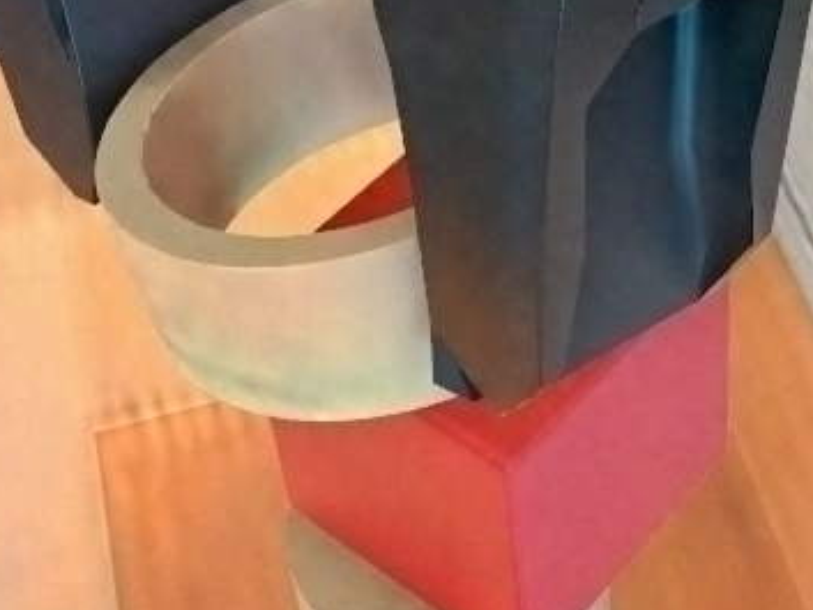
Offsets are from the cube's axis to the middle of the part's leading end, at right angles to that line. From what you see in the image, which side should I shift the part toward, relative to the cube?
The right

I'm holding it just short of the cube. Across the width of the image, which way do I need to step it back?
To the right.

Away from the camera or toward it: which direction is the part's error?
Toward the camera.

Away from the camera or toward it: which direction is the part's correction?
Away from the camera.

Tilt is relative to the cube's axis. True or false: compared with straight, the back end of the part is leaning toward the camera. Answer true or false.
false

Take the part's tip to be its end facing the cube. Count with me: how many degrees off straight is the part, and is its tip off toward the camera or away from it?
11.1 degrees, toward the camera.

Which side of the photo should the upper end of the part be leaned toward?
The right.
